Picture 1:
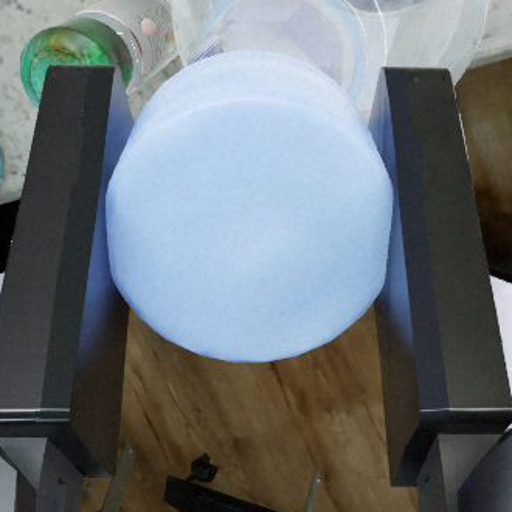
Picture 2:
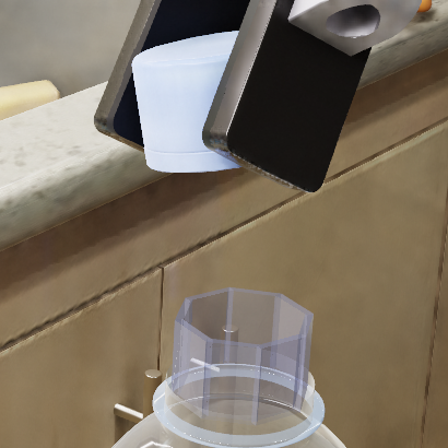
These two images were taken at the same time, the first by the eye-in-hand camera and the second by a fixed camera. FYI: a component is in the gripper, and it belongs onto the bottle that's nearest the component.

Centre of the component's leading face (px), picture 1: (250, 171)
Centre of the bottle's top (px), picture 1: (257, 91)
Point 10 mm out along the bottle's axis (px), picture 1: (241, 113)
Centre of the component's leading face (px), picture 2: (234, 151)
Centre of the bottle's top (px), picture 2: (244, 316)
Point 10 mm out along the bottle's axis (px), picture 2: (248, 264)
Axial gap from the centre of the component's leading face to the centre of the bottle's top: 28.7 mm
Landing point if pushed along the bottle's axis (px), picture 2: (224, 303)
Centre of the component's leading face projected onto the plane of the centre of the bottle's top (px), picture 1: (295, 93)
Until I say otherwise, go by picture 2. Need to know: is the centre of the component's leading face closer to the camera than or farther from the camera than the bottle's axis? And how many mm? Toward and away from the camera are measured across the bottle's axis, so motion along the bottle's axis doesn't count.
5.0 mm farther
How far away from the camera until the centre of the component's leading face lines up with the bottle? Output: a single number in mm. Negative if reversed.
-5.0
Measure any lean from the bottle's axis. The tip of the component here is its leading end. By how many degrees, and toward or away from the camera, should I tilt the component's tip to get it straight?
9 degrees, away from the camera.
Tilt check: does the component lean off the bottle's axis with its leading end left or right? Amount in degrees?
12° right
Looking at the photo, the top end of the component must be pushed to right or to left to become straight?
right
